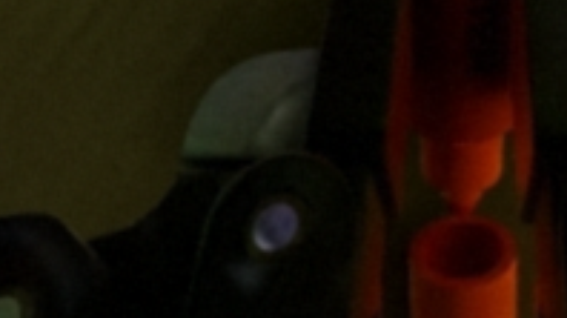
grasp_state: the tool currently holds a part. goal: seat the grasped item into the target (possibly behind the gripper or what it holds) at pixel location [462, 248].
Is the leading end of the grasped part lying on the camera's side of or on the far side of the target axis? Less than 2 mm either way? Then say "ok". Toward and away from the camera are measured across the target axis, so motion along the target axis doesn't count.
ok
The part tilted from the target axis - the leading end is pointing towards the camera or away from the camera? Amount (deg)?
7 degrees away
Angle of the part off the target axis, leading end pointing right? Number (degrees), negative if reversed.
-1
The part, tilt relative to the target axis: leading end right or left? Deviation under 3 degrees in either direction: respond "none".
none
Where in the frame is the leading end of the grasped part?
(461, 221)
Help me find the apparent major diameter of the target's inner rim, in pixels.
82
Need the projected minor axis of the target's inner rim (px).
55
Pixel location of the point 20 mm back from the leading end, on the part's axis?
(461, 97)
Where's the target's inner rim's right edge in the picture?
(504, 246)
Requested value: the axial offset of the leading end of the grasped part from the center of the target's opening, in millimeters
4.0
